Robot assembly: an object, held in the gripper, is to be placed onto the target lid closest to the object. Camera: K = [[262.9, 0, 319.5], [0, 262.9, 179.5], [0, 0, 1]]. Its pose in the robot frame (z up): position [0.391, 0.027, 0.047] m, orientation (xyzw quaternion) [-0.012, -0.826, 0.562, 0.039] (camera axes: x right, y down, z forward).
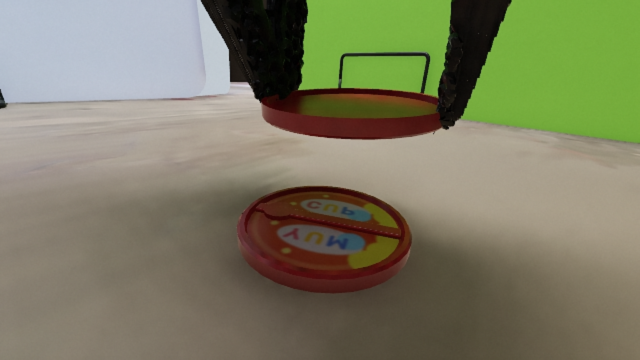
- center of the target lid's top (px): (324, 217)
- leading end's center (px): (352, 114)
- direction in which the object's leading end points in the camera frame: [0.00, 0.90, 0.43]
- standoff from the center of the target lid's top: 29 mm
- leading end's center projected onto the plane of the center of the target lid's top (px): (343, 206)
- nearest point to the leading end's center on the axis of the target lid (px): (331, 117)
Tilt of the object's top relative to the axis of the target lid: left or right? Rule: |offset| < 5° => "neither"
neither
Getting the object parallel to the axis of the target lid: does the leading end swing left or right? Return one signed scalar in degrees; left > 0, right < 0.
3
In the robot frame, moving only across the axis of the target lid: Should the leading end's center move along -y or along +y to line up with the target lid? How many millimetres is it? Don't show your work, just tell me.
7 mm +y
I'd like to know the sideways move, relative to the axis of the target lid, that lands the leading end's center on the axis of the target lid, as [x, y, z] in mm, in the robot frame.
[6.8, 7.1, 0.0]
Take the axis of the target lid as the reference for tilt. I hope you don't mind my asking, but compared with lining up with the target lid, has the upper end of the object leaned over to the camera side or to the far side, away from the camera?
Camera side
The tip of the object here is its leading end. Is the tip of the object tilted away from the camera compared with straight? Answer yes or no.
yes
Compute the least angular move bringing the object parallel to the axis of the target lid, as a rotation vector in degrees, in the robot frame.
[4, -3, 0]
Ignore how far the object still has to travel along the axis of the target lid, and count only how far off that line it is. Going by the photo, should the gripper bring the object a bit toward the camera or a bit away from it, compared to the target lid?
A bit toward the camera, 8 mm.
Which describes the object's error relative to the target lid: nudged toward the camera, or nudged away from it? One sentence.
It's nudged away from the camera.
